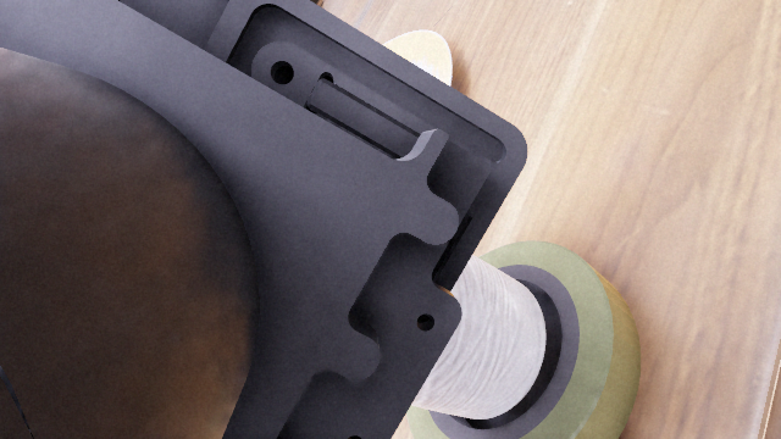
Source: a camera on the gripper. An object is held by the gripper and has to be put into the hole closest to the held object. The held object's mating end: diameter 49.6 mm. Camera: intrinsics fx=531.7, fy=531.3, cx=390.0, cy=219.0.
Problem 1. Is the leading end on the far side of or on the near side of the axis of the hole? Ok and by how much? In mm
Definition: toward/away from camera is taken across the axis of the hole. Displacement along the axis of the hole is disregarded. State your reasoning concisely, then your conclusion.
Leading end at [490, 346], hole at [492, 349]
Gap along the axis ≈ 4.0 mm
Pushed straight in, it lands at [497, 351]
Its miss has a component of 5.7 px to the near side
Scale that way ≈ 2.13 px/mm
Offset = 5.7 / 2.13 = 2.7 mm
So: Near side, 2.7 mm

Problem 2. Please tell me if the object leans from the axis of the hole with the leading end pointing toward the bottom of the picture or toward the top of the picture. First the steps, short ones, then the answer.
Leading end at [490, 346]
10 mm back along its center line: [470, 339]
If it were straight, that would be at [472, 335]
The difference has a component of 3.9 px toward the bottom of the picture
At about 3.01 px/mm, that's 3.9 / 3.01 = 1.3 mm
Its rear end leans asin(1.3 / 10) = 7° that way, so its leading end points toward the top of the picture
So: Up

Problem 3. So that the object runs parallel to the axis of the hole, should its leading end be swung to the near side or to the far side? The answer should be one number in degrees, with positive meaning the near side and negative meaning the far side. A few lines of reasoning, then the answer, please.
If it were straight, the object would be seen about 45° from end-on
It's seen about 43° from end-on
Its rear end leans 45 - 43 = 2° to the near side, so its leading end points to the far side
So: 2
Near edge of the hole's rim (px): [548, 384]
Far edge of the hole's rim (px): [449, 322]
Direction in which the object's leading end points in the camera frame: [0.76, 0.39, 0.53]
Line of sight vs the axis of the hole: 45 degrees
